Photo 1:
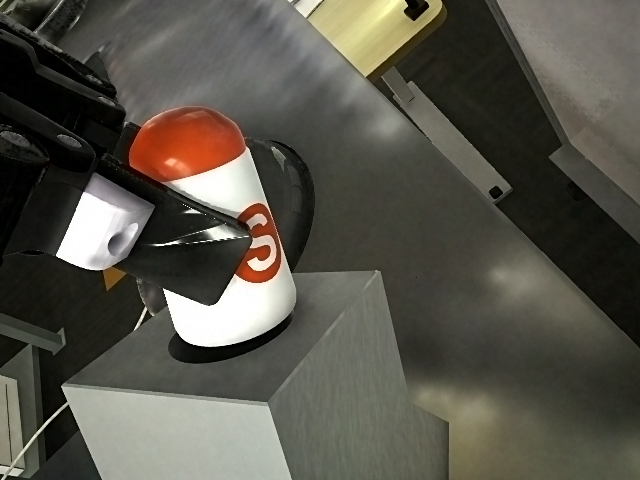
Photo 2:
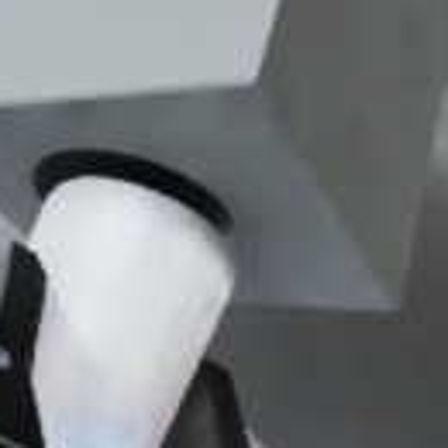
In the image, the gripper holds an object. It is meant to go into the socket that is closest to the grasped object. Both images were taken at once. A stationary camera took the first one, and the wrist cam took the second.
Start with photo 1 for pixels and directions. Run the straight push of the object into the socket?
Not yet. Swing the object's tail end 5° to the far side, pivoting on its leading end. Shift the object 3 mm left and 4 mm to the near side. Then guide it straight in.
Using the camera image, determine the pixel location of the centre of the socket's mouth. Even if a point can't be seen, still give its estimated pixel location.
[231, 327]
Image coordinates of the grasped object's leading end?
[237, 311]
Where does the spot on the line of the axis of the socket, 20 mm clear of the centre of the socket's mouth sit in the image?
[210, 262]
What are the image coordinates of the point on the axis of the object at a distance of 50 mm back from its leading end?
[184, 143]
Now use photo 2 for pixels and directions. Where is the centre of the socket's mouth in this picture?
[131, 208]
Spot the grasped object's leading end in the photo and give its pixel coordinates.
[142, 235]
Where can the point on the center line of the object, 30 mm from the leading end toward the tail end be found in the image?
[75, 388]
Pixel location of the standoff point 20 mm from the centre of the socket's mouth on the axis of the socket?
[97, 313]
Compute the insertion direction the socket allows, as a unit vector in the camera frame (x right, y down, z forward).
[0.31, -0.87, 0.39]
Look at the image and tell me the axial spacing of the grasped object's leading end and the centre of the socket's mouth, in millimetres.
2 mm
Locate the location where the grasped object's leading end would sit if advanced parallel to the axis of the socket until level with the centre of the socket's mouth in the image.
[146, 223]
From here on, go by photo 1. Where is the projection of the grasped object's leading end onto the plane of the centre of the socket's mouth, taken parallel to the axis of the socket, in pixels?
[239, 319]
